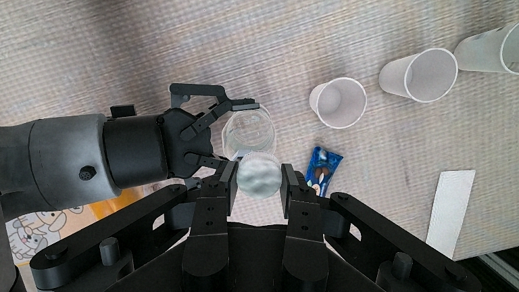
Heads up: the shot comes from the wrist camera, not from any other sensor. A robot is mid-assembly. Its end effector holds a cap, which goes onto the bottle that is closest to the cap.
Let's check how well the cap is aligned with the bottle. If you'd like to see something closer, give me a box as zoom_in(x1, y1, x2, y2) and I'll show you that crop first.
zoom_in(220, 130, 320, 230)
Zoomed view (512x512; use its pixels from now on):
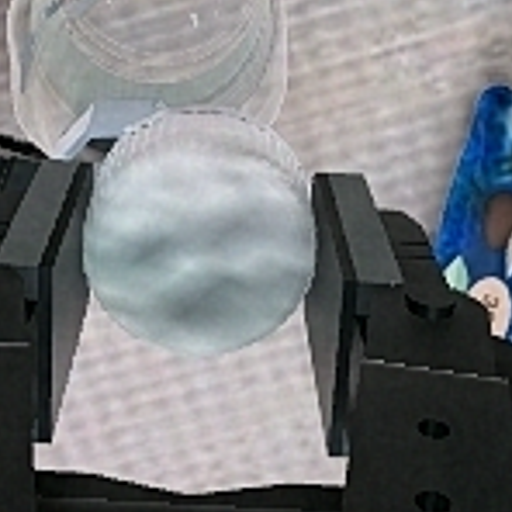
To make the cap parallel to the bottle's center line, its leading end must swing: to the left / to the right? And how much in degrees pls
left, 1°
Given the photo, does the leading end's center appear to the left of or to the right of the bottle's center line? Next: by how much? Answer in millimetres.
right, 11 mm
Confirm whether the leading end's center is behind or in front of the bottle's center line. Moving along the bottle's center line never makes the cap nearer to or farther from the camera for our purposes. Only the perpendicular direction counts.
in front
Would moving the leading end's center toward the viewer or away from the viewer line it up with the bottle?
away
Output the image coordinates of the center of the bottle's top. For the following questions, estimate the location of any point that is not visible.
(126, 202)
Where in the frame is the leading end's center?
(201, 205)
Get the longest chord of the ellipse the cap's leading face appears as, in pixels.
214 px
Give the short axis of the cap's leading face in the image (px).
197 px
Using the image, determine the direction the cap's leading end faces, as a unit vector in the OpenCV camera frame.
[0.02, -0.29, 0.96]
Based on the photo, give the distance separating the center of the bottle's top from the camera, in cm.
17.2 cm
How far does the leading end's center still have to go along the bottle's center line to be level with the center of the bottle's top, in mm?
6 mm
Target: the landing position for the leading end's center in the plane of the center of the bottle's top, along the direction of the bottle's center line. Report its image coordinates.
(201, 191)
